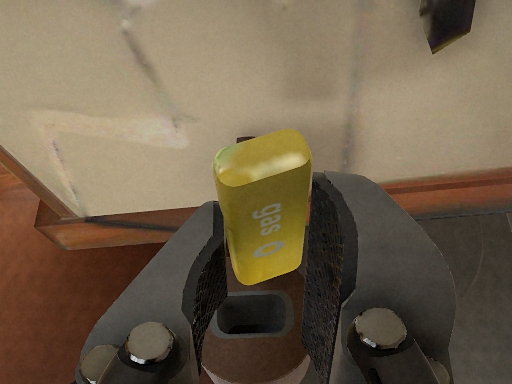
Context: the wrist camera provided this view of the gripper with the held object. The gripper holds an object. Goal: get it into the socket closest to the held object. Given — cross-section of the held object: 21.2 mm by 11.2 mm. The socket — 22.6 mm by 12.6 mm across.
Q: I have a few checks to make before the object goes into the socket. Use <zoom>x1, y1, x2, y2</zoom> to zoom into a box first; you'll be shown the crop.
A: <zoom>150, 110, 400, 360</zoom>
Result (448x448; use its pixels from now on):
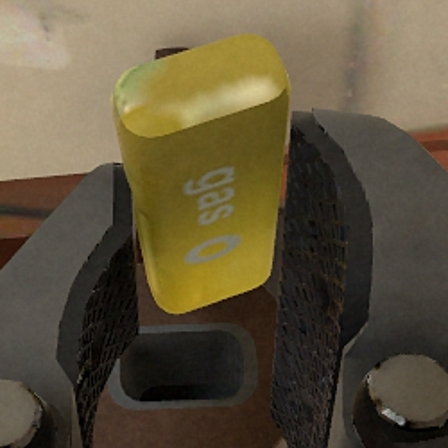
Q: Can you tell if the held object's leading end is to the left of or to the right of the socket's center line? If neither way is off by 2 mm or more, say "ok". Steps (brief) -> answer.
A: Leading end at (209, 276), socket at (181, 365)
Gap along the axis ≈ 13.6 mm
Pushed straight in, it lands at (211, 303)
Its miss has a component of 36.5 px to the right
Scale that way ≈ 5.41 px/mm
Offset = 36.5 / 5.41 = 6.7 mm
Final answer: Right
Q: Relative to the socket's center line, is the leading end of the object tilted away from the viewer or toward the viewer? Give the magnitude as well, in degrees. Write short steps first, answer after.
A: Leading end at (209, 276)
50 mm back along its center line: (202, 129)
If it were straight, that would be at (200, 130)
The difference has a component of 0.9 px away from the viewer
At about 6.77 px/mm, that's 0.9 / 6.77 = 0.1 mm
Its tail end leans asin(0.1 / 50) = 0° that way
Final answer: 0°
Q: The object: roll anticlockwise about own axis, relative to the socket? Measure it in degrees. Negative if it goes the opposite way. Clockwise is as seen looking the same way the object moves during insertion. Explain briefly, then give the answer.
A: Across its leading end, its midline runs from (154, 295) to (264, 257)
Matched to the socket, that would run from (151, 278) to (268, 274)
So it's rolled about 18° anticlockwise
Final answer: +18
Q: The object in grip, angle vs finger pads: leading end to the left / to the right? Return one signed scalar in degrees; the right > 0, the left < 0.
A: +1
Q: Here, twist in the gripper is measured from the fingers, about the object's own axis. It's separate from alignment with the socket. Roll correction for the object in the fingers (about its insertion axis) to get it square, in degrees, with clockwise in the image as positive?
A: 21°
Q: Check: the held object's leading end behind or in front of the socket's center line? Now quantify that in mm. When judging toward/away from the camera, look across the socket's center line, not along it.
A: Behind, 11.1 mm
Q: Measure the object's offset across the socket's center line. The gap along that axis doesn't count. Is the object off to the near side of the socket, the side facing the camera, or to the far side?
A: far
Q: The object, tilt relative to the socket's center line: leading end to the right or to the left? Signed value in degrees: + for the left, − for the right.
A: 0
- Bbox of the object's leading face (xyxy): [151, 238, 268, 316]
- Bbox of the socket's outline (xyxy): [119, 330, 244, 401]
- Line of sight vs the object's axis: 22°
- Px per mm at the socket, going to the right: 5.5
